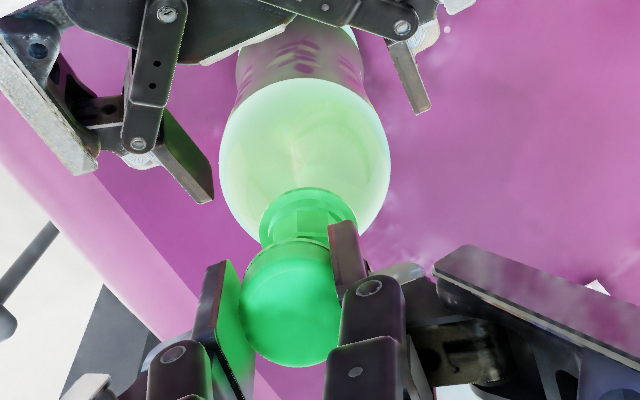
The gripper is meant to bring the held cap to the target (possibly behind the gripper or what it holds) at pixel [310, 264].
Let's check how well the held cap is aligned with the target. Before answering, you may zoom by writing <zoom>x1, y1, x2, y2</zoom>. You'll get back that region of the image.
<zoom>170, 120, 430, 380</zoom>
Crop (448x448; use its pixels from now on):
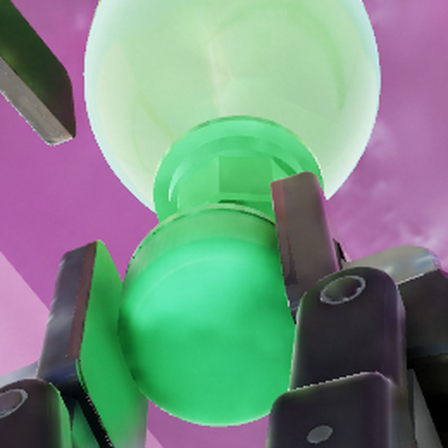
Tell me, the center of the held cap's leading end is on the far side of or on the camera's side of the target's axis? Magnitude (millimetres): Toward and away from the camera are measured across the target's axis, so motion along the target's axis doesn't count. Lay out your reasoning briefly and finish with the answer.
Leading end at [220, 294], target at [241, 248]
Gap along the axis ≈ 24.7 mm
Pushed straight on, it lands at [218, 207]
Its miss has a component of 42.5 px towards the camera
Scale that way ≈ 4.83 px/mm
Offset = 42.5 / 4.83 = 8.8 mm
Answer: 8.8 mm to the camera's side
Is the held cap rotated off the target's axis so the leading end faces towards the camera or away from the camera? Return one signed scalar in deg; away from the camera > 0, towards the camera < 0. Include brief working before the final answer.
Leading end at [220, 294]
10 mm back along its center line: [220, 320]
If it were straight, that would be at [221, 335]
The difference has a component of 13.5 px towards the camera
At about 5.44 px/mm, that's 13.5 / 5.44 = 2.5 mm
Its back end leans asin(2.5 / 10) = 14° that way, so its leading end points away from the camera
Answer: 14
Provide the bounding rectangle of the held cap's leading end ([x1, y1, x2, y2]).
[123, 202, 315, 382]
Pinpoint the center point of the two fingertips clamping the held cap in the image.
[210, 263]
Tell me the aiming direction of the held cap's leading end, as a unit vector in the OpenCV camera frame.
[-0.03, -0.26, 0.96]
